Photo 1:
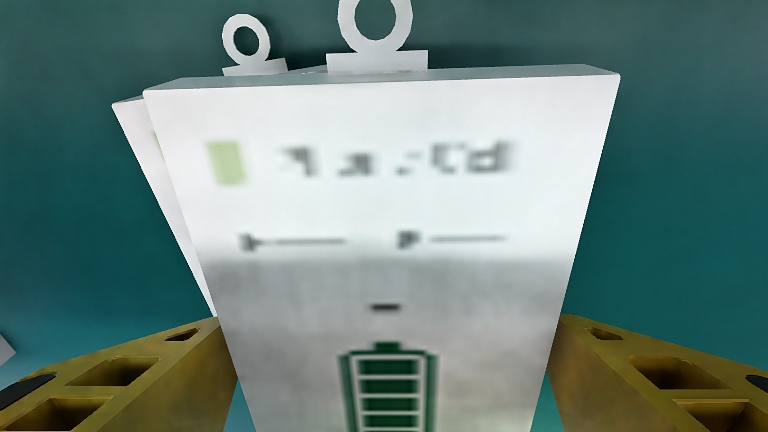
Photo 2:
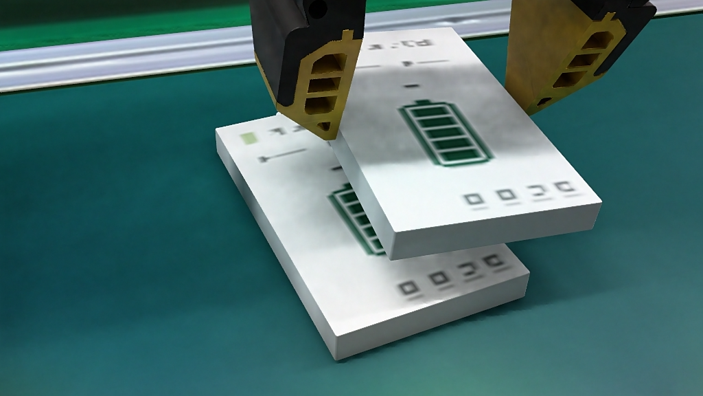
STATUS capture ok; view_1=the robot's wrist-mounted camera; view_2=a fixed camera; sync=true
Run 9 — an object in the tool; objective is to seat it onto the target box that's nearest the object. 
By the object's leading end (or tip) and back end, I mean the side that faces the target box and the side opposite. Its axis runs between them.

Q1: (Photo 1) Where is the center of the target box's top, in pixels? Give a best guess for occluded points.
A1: (308, 287)

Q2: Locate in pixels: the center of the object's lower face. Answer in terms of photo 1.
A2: (388, 324)

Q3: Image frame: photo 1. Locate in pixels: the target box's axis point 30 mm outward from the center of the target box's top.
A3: (278, 359)

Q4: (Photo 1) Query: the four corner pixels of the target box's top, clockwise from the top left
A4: (107, 102), (396, 55), (443, 410), (259, 414)

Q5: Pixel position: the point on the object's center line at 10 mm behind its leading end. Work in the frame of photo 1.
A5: (388, 353)

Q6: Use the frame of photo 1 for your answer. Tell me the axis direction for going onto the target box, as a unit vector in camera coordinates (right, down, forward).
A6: [0.08, -0.47, 0.88]

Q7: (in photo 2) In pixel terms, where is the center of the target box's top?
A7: (357, 193)

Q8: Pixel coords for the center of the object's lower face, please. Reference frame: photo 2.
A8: (423, 137)

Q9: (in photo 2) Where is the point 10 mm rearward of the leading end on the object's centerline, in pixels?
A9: (427, 116)

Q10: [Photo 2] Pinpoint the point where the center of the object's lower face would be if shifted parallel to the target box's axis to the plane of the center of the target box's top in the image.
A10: (419, 176)

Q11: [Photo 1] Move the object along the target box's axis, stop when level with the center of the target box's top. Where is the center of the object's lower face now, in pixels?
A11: (393, 280)

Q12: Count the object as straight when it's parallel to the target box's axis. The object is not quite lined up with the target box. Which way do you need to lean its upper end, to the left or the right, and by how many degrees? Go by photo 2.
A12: To the left, 3.4°

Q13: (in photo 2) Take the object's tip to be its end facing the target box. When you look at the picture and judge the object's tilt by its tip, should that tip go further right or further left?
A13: The tip should go further right.

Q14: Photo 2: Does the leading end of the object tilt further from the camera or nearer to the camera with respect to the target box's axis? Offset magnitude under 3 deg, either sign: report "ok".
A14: ok

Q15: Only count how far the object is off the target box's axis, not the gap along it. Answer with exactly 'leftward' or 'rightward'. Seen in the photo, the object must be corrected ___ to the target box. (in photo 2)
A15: leftward

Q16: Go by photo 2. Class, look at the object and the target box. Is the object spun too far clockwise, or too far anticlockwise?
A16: clockwise

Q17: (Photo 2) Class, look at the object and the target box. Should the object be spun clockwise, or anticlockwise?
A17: anticlockwise

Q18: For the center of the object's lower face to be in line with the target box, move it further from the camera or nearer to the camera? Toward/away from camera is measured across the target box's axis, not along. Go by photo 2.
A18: nearer

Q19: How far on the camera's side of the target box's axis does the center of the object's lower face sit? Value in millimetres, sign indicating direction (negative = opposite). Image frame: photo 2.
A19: -15
